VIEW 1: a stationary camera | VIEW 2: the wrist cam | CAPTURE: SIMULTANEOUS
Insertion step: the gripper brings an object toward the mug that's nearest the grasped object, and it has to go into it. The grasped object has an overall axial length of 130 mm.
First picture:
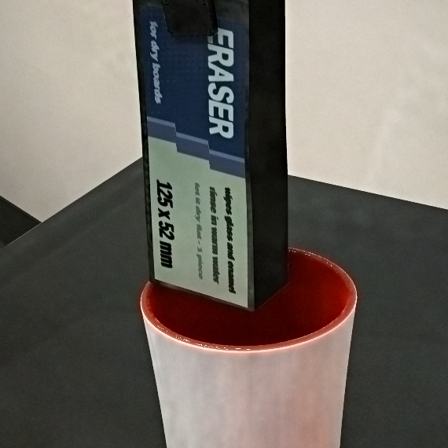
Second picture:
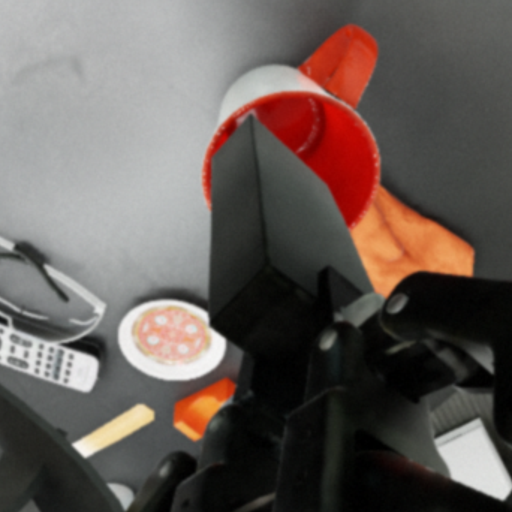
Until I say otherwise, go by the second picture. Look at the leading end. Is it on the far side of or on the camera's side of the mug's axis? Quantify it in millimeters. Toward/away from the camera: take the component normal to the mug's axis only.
9.1 mm to the camera's side

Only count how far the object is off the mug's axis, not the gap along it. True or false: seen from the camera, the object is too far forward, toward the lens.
True

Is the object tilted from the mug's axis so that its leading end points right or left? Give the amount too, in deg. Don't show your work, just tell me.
0 degrees

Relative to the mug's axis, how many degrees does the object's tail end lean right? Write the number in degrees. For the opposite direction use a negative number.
0

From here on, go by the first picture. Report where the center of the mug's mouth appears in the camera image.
(248,293)

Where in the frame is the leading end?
(217,282)

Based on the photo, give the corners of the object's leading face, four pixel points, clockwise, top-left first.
(145,282), (185,253), (291,284), (253,314)

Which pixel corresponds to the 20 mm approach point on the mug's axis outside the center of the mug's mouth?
(246,250)

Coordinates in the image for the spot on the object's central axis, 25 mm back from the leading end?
(215,229)

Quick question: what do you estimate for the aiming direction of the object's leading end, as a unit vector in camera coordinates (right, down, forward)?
[0.04, 0.83, 0.55]

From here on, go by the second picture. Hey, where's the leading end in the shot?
(270,169)

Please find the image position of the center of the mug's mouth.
(292,179)

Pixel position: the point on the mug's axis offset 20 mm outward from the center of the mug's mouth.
(297,195)

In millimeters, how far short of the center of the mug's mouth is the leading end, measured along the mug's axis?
3.1 mm

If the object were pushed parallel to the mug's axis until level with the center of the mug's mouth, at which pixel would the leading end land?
(269,167)

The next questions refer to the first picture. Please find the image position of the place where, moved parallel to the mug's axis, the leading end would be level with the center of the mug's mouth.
(218,289)
